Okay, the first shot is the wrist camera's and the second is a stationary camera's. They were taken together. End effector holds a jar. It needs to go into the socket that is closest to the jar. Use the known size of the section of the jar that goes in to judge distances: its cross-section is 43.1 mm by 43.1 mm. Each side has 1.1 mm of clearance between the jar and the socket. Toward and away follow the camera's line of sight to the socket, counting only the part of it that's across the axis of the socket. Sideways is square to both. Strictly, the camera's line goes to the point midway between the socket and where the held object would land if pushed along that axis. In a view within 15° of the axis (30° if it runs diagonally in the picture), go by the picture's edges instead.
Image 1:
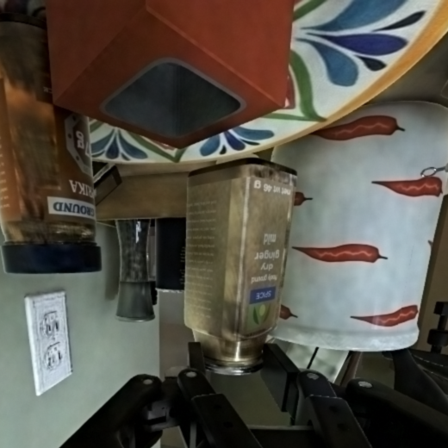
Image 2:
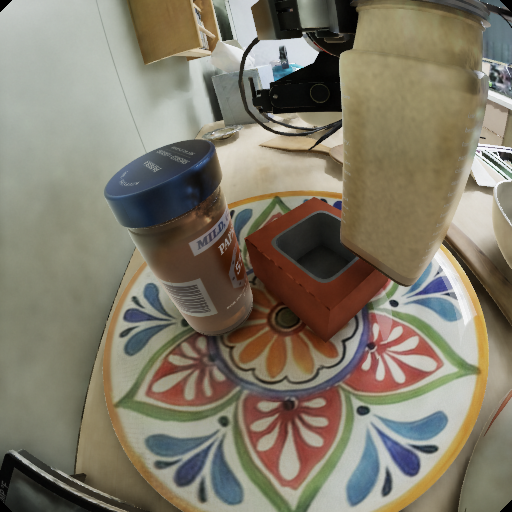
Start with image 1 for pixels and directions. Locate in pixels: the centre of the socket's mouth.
[171, 107]
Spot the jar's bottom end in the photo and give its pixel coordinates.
[241, 171]
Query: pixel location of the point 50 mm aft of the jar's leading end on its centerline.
[234, 271]
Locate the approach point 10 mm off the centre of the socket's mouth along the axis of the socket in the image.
[171, 134]
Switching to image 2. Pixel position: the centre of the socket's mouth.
[322, 241]
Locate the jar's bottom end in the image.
[393, 241]
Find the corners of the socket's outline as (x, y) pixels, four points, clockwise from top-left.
[270, 241], [320, 209], [374, 240], [324, 283]
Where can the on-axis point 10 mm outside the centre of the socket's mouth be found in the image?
[323, 228]
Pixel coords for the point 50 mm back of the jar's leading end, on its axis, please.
[414, 146]
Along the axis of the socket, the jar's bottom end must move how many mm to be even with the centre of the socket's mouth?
19 mm
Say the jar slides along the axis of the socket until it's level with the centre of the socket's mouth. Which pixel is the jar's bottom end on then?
[385, 267]
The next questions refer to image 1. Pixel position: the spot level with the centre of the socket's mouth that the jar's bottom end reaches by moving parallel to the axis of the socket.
[244, 128]
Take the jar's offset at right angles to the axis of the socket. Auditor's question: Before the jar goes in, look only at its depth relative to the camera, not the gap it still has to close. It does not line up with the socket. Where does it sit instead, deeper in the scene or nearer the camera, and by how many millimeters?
Deeper in the scene, 23 mm
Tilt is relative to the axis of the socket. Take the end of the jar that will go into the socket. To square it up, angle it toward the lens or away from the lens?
Away from the lens
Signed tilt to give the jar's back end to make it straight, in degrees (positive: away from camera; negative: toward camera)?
-3.7°
